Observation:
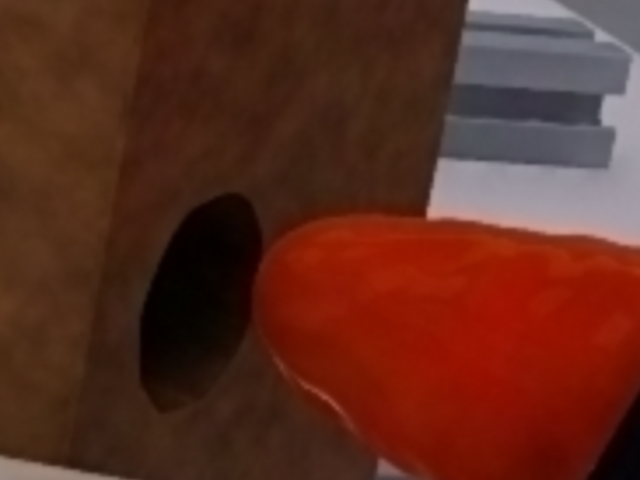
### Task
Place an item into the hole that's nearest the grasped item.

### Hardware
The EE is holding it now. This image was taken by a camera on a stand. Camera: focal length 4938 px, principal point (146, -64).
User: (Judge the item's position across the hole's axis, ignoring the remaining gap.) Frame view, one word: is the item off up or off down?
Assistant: up
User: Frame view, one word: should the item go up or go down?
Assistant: down
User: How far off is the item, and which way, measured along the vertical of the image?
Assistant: 3.6 mm toward the top
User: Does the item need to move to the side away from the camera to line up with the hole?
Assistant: Yes
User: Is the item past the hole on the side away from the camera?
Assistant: No
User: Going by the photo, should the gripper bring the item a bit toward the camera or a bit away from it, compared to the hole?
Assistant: A bit away from the camera, 7.5 mm.
